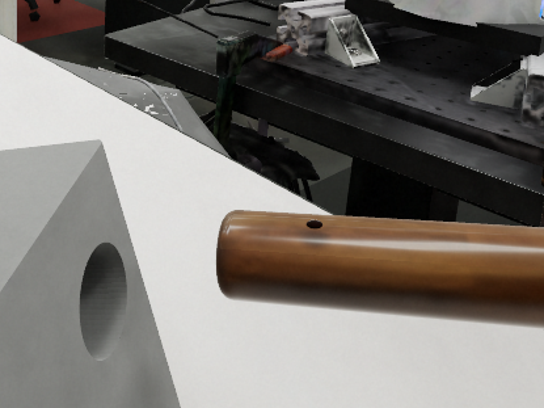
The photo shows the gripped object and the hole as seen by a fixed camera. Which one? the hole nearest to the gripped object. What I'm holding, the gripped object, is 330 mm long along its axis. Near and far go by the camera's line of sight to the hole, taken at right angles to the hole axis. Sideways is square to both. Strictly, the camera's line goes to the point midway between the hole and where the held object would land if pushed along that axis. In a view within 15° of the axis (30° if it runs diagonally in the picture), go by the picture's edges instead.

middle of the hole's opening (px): x=104, y=298
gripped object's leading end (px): x=220, y=252
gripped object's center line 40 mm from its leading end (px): x=493, y=273
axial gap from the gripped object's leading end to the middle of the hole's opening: 22.4 mm
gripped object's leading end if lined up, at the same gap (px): x=228, y=296
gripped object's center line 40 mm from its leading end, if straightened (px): x=489, y=241
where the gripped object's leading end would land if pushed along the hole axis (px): x=98, y=257
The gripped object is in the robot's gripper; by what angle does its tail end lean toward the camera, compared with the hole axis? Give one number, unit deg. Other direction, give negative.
-4
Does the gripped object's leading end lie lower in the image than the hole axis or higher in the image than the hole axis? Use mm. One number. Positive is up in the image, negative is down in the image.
6.7
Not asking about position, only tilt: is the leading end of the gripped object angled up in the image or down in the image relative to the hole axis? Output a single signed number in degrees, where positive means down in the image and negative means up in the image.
-6
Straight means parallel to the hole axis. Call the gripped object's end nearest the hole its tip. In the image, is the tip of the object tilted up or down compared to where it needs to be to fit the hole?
up
